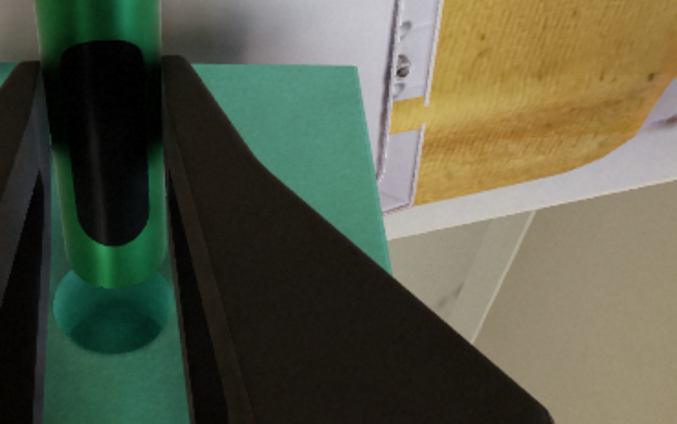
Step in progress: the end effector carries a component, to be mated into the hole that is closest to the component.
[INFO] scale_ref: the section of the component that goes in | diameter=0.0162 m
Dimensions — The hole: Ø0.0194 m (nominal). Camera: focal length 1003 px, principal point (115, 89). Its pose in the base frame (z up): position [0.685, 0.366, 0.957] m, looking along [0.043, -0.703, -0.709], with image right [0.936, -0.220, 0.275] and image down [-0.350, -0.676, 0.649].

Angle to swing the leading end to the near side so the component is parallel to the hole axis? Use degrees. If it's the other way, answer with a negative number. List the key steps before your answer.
Leading end at (116, 250)
30 mm back along its center line: (105, 115)
If it were straight, that would be at (106, 116)
The difference has a component of 0.9 px to the far side
At about 5.04 px/mm, that's 0.9 / 5.04 = 0.2 mm
Its back end leans asin(0.2 / 30) = 0° that way
So: 0

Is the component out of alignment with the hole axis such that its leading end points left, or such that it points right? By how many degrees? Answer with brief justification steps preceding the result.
Leading end at (116, 250)
30 mm back along its center line: (105, 115)
If it were straight, that would be at (106, 116)
The difference has a component of 1.0 px left
At about 7.18 px/mm, that's 1.0 / 7.18 = 0.1 mm
Its back end leans asin(0.1 / 30) = 0° that way
So: 0°

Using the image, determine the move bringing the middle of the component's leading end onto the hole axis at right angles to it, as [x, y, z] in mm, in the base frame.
[-1.9, 0.4, 3.3]

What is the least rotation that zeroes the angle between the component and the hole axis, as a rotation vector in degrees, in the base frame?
[0, 0, 0]

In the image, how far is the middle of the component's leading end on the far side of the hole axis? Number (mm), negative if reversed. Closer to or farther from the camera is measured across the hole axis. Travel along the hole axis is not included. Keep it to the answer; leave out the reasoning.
3.6

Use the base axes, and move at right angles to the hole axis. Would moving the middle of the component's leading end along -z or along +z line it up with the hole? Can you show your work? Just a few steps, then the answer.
Move right ≈ -1.1 mm, along [0.96, -0.18, 0.22]
Move to the far side ≈ -3.6 mm, along [0.21, -0.04, -0.98]
z: -1.1 × 0.22 + -3.6 × -0.98 = 3.3 mm
So: +z

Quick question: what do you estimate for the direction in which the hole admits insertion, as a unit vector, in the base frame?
[-0.19, -0.98, 0.00]

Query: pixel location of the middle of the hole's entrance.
(112, 302)

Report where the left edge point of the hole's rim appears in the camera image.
(53, 306)

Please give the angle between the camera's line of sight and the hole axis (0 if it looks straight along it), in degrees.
35°

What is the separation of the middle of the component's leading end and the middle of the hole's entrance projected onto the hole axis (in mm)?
8.9 mm

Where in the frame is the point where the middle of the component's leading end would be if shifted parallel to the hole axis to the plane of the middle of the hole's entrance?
(118, 283)

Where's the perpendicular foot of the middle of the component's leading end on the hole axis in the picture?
(110, 269)

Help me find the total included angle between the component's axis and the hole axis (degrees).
0°

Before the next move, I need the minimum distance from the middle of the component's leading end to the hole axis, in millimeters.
3.8 mm
